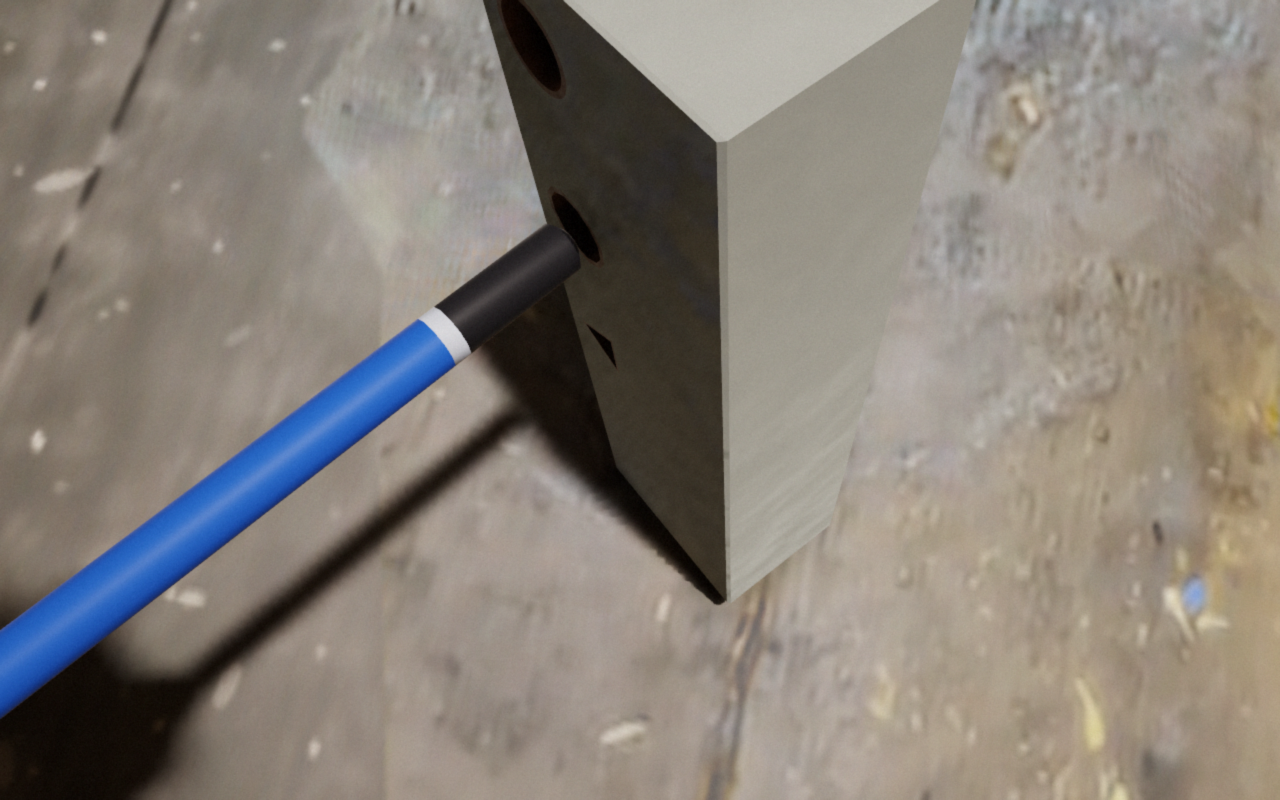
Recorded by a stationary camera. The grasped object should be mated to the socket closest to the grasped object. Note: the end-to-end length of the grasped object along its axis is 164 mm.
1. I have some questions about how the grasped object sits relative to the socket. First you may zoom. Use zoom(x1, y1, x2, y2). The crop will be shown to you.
zoom(430, 120, 700, 390)
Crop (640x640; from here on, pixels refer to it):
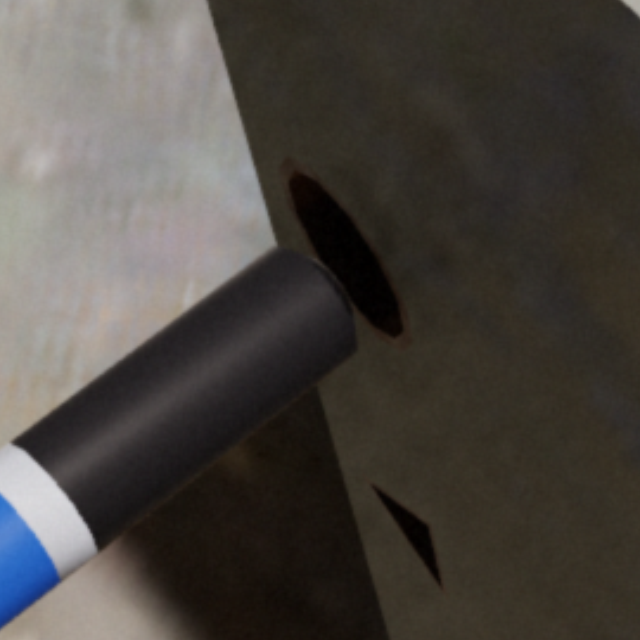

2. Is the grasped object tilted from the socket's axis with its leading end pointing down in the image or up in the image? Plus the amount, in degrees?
Up, 3°

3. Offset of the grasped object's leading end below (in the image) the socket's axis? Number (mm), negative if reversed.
+1.1

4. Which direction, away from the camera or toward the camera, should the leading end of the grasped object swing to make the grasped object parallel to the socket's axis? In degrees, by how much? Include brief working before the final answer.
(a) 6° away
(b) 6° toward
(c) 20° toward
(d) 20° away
If it were straight, the grasped object would be seen about 76° from end-on
It's seen about 70° from end-on
Its back end leans 76 - 70 = 6° toward the camera, so its leading end points away from the camera
So: b

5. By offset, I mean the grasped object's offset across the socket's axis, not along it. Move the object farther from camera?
Yes

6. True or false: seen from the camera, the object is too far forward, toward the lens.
True
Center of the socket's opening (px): (345, 255)
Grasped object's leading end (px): (332, 287)
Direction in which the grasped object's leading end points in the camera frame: [0.72, -0.62, 0.31]
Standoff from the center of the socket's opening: 2.8 mm
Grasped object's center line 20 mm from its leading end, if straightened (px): (32, 486)
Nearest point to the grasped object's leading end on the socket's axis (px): (306, 281)
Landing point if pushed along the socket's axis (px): (372, 260)
